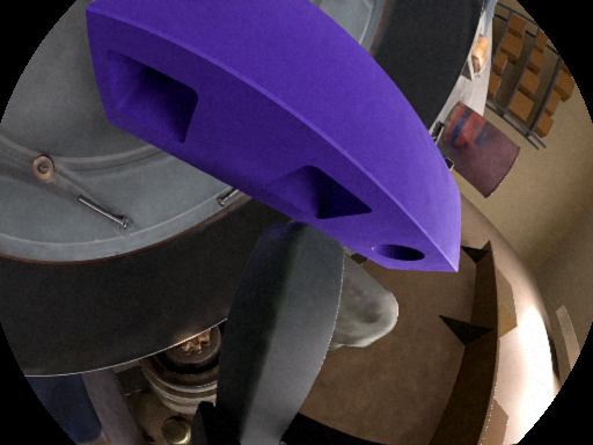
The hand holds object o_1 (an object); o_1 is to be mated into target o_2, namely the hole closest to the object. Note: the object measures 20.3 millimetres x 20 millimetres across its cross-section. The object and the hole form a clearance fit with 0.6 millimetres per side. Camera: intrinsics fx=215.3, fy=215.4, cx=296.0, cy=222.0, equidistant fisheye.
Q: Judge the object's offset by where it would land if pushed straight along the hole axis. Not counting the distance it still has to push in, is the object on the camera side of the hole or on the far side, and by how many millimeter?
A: On the far side, 7 mm.
